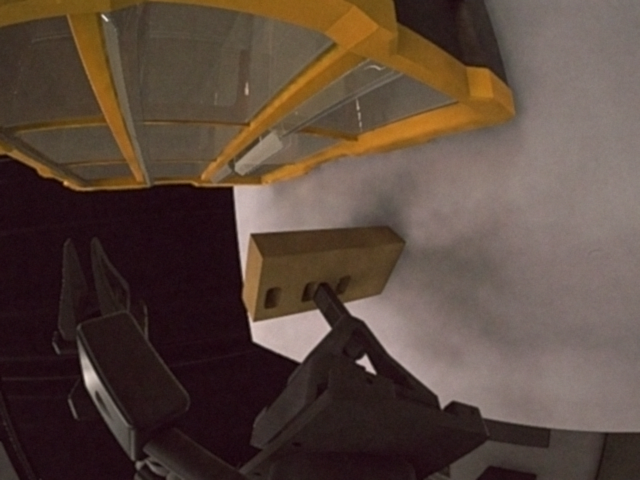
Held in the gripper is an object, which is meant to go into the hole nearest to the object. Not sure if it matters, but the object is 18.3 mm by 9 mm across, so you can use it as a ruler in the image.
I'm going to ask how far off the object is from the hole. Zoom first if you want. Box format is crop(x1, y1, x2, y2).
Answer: crop(260, 250, 390, 380)
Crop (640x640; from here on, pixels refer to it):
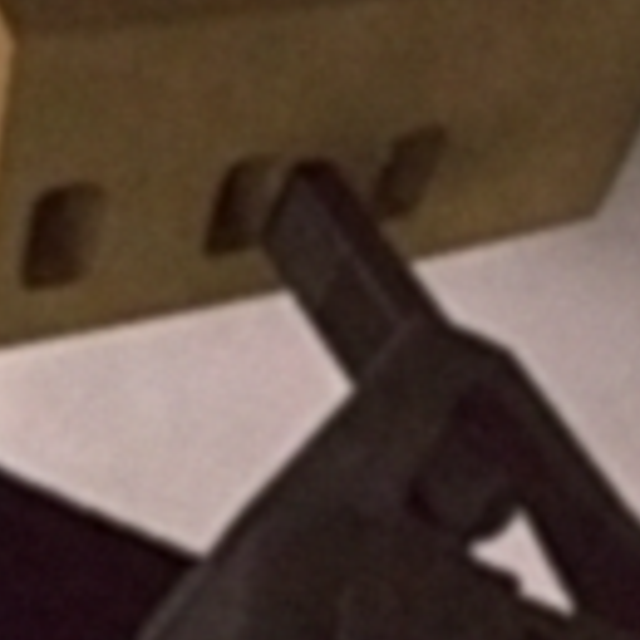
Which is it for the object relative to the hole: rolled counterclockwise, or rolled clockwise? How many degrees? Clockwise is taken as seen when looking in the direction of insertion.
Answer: Clockwise, 5°
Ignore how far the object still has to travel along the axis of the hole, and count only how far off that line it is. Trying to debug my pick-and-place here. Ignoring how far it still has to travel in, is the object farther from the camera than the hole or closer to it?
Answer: Farther
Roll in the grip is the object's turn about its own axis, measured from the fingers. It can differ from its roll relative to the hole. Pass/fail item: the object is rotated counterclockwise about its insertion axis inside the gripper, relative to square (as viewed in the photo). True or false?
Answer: True
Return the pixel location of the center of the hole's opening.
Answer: (245, 206)
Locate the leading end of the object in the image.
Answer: (292, 199)
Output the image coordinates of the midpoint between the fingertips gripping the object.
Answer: (421, 387)
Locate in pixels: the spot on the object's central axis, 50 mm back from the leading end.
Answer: (473, 458)
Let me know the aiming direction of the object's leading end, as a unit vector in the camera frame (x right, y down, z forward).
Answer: [-0.46, -0.57, 0.68]
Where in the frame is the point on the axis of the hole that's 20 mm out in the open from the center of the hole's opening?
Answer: (309, 306)
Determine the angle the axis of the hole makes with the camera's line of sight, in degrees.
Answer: 54°
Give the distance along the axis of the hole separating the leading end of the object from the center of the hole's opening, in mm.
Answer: 0.2 mm
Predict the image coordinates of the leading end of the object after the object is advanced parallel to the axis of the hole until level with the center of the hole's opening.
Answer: (291, 197)
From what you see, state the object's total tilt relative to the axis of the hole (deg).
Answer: 0°
